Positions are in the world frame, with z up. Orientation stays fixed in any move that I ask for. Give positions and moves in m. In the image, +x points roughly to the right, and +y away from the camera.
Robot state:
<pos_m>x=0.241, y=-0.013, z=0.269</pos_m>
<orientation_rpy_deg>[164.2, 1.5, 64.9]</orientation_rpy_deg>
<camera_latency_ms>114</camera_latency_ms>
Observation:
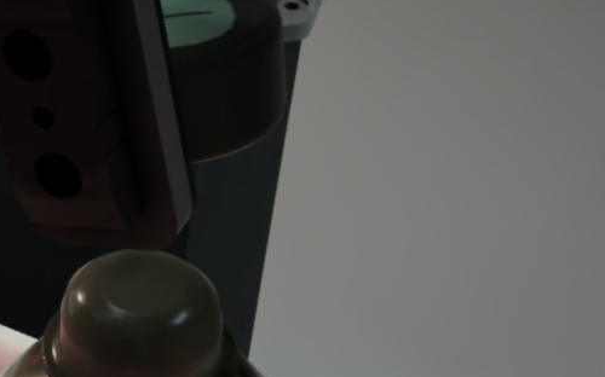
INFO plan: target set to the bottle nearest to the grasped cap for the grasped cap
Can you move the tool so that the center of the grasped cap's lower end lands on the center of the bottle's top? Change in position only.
x=-0.003, y=0.002, z=-0.033
